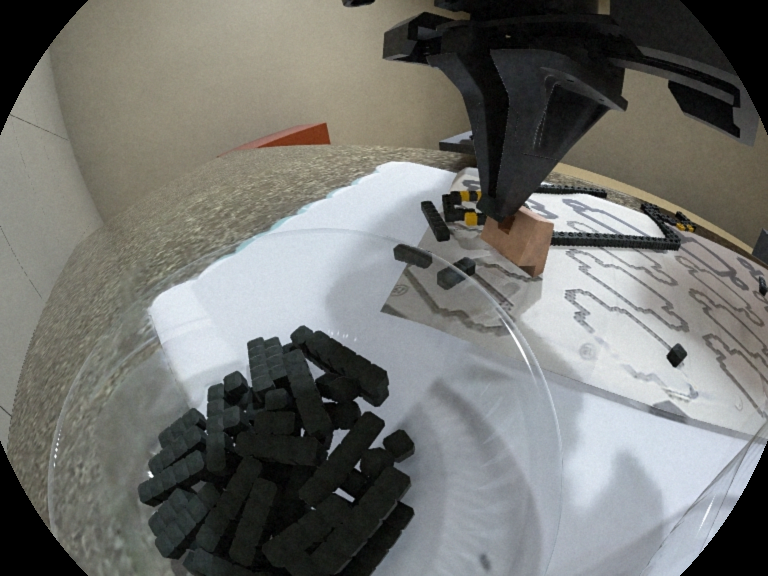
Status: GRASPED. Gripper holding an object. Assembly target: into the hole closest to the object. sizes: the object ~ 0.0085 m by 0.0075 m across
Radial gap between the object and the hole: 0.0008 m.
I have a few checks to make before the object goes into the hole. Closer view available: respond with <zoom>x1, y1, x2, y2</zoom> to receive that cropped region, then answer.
<zoom>430, 150, 530, 250</zoom>
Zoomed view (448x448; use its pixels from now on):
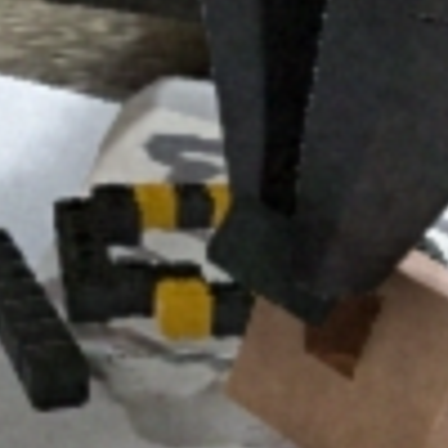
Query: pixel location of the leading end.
(318, 285)
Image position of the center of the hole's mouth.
(338, 322)
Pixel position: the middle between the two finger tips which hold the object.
(315, 276)
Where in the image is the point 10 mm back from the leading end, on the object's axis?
(267, 253)
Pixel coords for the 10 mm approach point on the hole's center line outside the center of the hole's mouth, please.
(283, 314)
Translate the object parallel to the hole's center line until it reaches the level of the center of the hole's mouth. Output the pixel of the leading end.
(330, 287)
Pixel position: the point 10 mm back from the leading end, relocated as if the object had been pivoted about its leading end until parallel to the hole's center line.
(261, 276)
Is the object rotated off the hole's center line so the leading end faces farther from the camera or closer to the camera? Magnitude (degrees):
1.5° farther
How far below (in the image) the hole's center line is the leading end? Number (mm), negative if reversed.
-3.7
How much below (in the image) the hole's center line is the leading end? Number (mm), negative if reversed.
-3.7
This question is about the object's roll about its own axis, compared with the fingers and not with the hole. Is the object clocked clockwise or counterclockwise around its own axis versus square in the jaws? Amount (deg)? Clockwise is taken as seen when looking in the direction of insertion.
1.0° clockwise
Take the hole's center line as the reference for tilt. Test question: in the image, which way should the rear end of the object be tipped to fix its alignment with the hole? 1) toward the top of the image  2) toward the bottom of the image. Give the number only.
2
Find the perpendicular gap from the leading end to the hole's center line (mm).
4.1
